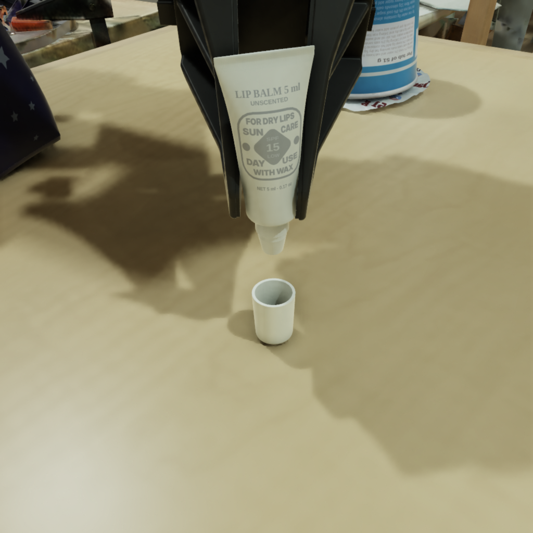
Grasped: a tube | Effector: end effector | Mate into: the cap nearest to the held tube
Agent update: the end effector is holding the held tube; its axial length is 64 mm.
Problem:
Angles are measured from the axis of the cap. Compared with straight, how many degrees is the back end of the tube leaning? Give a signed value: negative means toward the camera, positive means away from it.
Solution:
-5°
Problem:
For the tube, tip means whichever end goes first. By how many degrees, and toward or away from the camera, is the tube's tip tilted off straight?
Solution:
5 degrees, away from the camera.
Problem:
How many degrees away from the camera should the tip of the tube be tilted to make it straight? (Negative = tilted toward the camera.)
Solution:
-5°
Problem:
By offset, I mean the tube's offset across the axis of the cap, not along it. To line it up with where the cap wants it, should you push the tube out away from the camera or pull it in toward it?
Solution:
Pull in
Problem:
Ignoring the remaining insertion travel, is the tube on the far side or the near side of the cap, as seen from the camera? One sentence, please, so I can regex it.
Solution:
It is on the far side.
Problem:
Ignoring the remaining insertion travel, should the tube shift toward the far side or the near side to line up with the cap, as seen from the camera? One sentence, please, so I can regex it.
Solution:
It should shift toward the near side.
